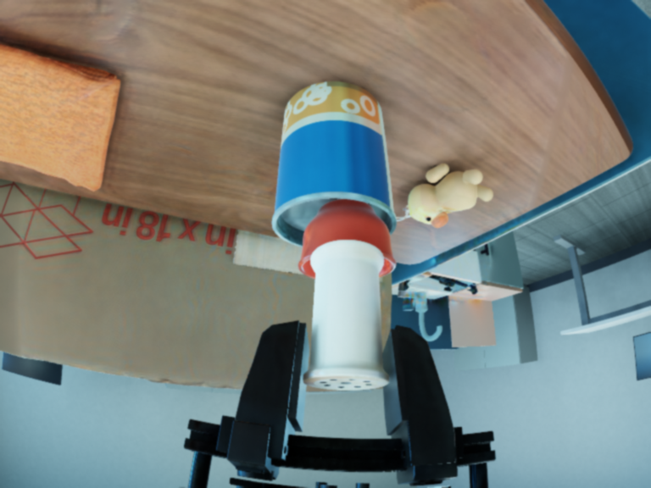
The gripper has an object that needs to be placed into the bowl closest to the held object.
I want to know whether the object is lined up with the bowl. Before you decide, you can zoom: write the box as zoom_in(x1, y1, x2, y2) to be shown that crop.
zoom_in(140, 70, 490, 420)
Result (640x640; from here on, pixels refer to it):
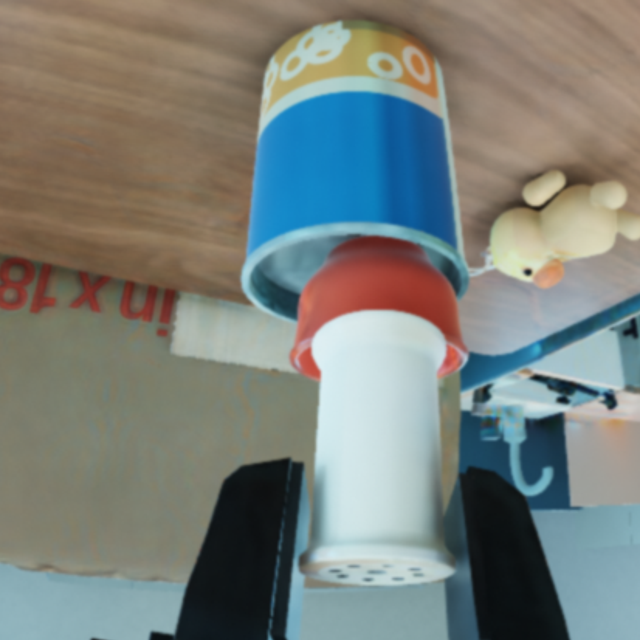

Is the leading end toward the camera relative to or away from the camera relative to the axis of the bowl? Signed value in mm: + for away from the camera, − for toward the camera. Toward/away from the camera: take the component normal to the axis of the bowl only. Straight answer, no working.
-26.2

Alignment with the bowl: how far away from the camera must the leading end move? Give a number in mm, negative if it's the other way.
26.2

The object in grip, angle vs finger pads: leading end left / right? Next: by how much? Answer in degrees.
1 deg left

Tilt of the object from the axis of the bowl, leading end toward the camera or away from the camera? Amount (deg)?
12 deg away

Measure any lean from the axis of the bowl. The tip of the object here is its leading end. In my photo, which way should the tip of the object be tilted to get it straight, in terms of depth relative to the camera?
Toward the camera
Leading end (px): [379, 347]
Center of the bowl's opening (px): [379, 364]
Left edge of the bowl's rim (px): [298, 365]
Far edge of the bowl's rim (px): [379, 386]
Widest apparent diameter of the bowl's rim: 162 px
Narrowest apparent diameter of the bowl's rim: 51 px
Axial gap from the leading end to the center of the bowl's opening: 4.9 mm
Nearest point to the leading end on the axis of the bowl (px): [379, 381]
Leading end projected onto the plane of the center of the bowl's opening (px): [378, 326]
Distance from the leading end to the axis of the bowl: 26.2 mm
